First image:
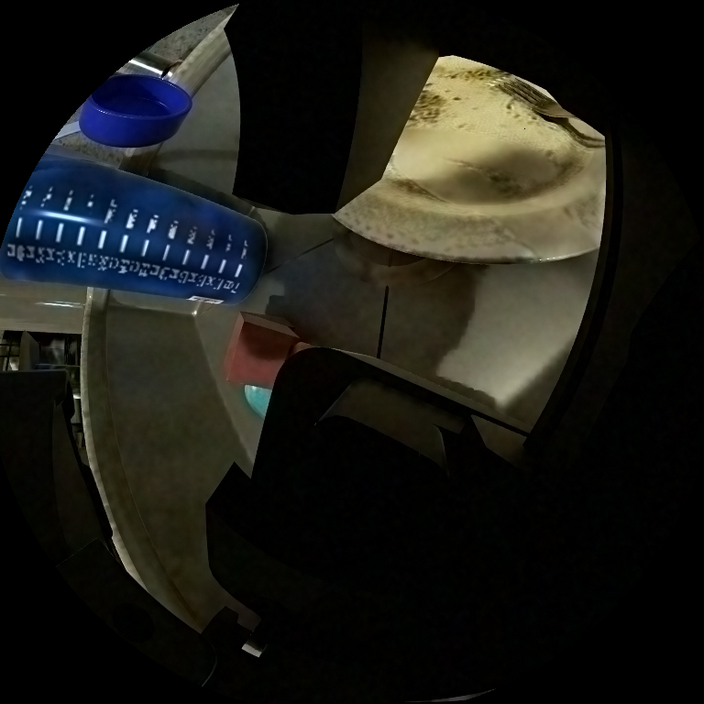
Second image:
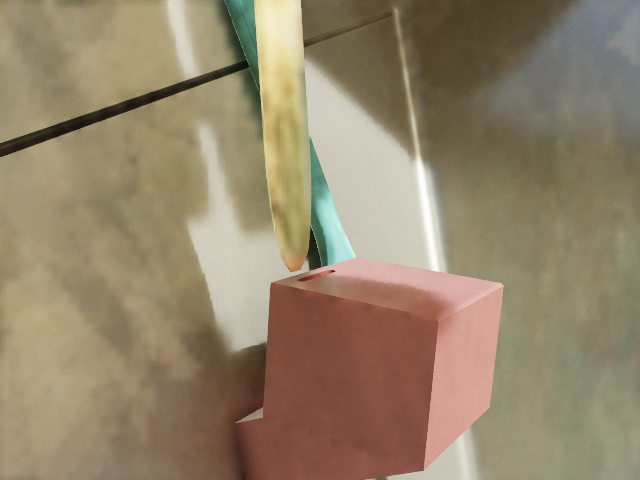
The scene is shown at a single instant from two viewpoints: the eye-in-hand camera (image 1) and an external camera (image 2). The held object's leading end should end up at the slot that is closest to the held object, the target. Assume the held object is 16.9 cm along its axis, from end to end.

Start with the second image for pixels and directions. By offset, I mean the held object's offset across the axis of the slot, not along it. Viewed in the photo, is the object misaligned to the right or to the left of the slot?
Left
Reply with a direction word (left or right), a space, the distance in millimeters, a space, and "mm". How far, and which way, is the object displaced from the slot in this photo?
left 5.0 mm
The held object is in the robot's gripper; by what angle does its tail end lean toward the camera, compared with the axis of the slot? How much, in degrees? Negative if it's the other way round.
-8
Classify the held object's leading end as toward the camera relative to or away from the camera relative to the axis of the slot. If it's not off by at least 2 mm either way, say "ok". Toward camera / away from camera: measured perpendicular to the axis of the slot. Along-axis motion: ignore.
toward
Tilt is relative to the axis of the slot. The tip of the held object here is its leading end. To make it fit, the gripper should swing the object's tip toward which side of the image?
Left
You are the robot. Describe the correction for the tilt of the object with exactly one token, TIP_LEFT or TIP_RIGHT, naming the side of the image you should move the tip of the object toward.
TIP_LEFT
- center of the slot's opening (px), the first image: (288, 355)
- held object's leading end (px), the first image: (294, 347)
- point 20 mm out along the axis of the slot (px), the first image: (297, 367)
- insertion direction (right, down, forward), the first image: [-0.49, -0.34, 0.80]
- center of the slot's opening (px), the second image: (316, 275)
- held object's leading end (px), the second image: (295, 271)
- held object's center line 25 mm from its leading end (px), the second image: (289, 161)
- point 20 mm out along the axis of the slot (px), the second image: (322, 191)
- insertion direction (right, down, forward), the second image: [-0.07, 0.98, 0.18]
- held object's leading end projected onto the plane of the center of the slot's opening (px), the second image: (294, 279)
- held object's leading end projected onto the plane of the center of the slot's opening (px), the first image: (294, 346)
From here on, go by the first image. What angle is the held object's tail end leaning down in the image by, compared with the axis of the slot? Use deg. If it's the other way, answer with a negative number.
7
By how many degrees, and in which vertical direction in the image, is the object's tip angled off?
7° up
